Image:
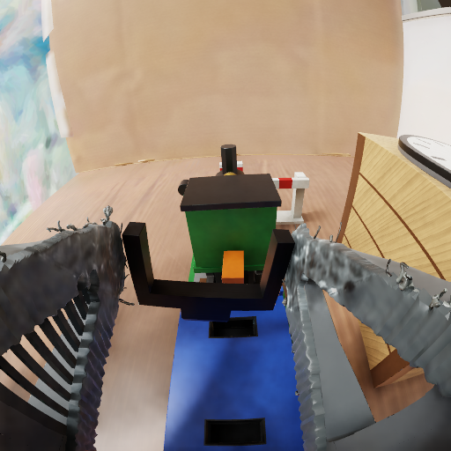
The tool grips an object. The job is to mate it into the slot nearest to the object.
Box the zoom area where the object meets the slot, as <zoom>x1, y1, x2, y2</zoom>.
<zoom>130, 180, 330, 380</zoom>
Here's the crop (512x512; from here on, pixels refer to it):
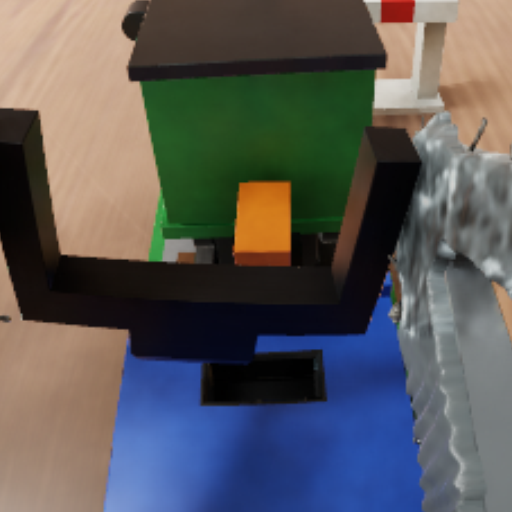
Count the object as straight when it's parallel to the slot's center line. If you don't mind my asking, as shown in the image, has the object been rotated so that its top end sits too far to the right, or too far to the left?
Its top end sits 8° too far to the right.
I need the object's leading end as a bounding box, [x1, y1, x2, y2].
[133, 327, 251, 366]
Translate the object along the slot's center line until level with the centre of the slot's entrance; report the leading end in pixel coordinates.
(204, 394)
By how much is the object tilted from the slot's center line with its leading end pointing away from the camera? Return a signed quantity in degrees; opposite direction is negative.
-3
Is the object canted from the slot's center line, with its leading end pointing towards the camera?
yes
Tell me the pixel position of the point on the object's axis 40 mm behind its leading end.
(199, 154)
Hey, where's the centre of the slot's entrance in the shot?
(262, 378)
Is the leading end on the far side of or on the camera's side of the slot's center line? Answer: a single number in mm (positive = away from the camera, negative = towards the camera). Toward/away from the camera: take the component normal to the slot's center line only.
-2
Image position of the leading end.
(193, 347)
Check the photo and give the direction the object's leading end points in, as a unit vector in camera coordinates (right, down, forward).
[-0.08, 0.85, 0.52]
